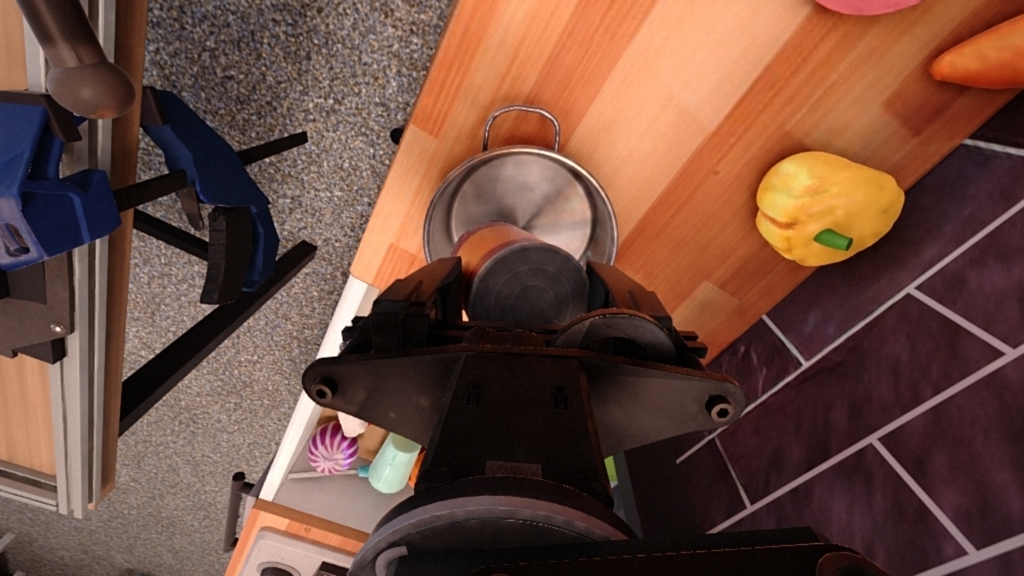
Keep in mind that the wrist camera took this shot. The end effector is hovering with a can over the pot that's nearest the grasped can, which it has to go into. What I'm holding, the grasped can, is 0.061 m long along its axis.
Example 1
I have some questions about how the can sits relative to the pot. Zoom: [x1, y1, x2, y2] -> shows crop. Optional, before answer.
[340, 30, 790, 480]
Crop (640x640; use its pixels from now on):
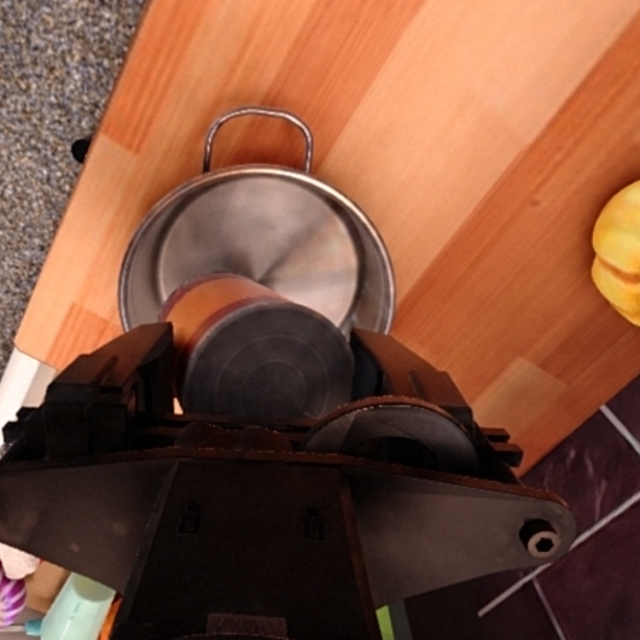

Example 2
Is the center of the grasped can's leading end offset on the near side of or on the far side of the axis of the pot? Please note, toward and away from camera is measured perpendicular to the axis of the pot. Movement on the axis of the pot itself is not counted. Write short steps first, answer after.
Leading end at [218, 335], pot at [255, 311]
Gap along the axis ≈ 10.1 mm
Pushed straight in, it lands at [221, 322]
Its miss has a component of 15.7 px to the far side
Scale that way ≈ 2.53 px/mm
Offset = 15.7 / 2.53 = 6.2 mm
Final answer: far side

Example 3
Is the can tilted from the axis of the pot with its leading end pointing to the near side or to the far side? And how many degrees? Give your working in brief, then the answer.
Leading end at [218, 335]
50 mm back along its center line: [260, 379]
If it were straight, that would be at [202, 423]
The difference has a component of 42.3 px to the near side
At about 3.13 px/mm, that's 42.3 / 3.13 = 13.5 mm
Its back end leans asin(13.5 / 50) = 16° that way, so its leading end points to the far side
Final answer: 16 degrees to the far side
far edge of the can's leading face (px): [216, 396]
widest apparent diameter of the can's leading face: 129 px
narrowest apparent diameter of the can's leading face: 122 px
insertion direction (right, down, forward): [0.05, -0.51, 0.86]
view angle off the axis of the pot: 25 degrees
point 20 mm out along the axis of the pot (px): [253, 337]
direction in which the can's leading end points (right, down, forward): [-0.26, -0.28, 0.92]
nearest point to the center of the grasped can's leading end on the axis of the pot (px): [254, 324]
